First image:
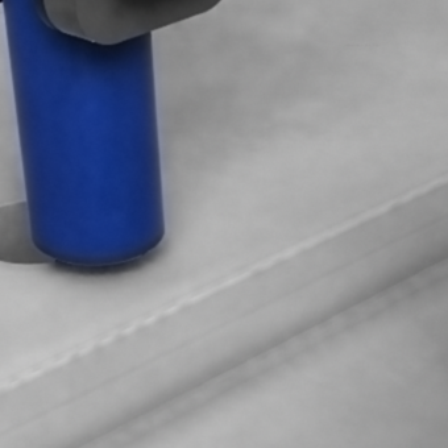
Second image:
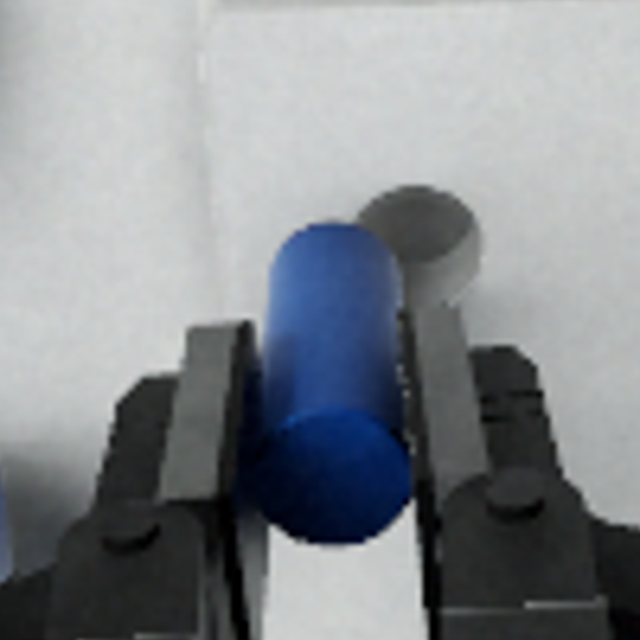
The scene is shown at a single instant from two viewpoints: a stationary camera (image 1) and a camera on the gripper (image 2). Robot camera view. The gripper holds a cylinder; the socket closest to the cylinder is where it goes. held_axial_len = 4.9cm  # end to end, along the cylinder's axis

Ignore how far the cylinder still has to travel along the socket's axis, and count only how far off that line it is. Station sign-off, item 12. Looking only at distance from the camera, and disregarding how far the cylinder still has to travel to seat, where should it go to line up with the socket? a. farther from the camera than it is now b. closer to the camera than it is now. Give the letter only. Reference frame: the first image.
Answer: a

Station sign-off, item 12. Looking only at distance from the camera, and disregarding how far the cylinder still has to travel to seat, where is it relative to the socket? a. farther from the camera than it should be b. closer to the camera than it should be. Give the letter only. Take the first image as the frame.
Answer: b

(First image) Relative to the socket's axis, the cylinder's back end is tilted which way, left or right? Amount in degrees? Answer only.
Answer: left, 2°

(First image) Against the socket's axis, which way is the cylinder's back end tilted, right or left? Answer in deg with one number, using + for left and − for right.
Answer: 2

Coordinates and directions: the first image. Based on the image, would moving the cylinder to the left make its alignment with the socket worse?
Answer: No

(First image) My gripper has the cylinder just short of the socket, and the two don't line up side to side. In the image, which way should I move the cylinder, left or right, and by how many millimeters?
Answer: Left, 8.0 mm

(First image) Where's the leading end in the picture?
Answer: (97, 233)

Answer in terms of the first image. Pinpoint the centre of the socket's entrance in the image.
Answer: (33, 229)

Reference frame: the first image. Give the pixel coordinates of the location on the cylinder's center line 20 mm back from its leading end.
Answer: (82, 84)

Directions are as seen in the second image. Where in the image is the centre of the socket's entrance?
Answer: (415, 249)

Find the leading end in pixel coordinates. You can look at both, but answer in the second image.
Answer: (334, 280)

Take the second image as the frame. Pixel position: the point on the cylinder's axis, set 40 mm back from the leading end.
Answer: (333, 437)

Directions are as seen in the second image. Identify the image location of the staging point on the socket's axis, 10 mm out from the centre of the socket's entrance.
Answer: (418, 284)

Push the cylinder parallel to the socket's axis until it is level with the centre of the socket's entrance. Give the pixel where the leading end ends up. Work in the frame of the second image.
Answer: (334, 270)

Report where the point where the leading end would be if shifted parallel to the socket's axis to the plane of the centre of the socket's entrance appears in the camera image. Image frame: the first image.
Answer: (98, 253)
